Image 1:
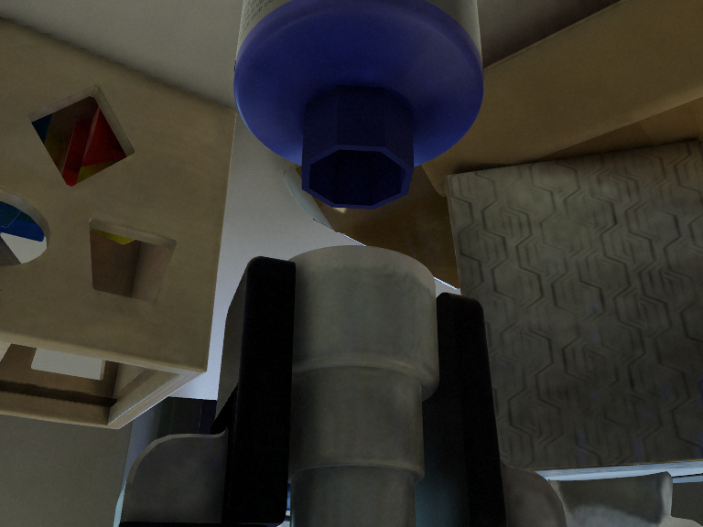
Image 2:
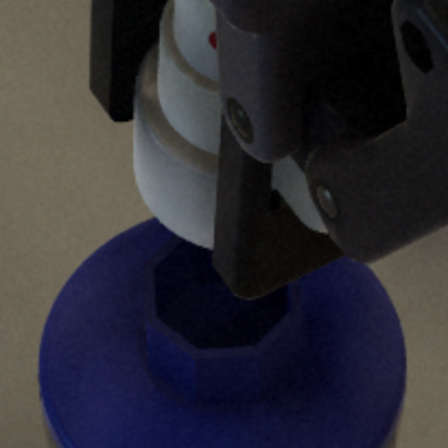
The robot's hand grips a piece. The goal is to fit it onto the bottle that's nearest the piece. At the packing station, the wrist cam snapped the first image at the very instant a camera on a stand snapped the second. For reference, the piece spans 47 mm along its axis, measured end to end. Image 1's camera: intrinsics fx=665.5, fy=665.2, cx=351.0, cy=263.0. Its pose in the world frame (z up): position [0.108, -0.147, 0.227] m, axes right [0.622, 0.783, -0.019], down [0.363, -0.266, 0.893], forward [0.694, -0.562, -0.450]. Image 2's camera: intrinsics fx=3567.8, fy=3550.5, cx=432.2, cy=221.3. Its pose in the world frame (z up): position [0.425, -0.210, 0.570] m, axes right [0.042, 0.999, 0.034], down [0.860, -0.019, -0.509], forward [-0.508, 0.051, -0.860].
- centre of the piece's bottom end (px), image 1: [352, 286]
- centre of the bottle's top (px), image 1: [356, 179]
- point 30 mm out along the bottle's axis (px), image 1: [353, 327]
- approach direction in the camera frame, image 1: [0.02, -0.89, 0.45]
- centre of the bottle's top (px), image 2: [222, 288]
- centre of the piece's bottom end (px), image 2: [241, 164]
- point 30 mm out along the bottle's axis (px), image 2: [218, 170]
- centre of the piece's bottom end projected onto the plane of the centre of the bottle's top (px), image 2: [244, 260]
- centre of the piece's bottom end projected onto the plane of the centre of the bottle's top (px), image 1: [354, 164]
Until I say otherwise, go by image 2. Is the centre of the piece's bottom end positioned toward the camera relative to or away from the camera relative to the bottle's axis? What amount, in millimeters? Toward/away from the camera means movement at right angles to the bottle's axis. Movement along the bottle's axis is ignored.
away, 4 mm
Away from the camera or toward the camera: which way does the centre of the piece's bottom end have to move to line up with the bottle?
toward
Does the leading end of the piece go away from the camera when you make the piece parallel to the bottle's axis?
yes
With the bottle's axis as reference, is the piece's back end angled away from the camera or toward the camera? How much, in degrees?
away, 2 deg
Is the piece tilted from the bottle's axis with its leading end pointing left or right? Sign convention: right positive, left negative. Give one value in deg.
-2
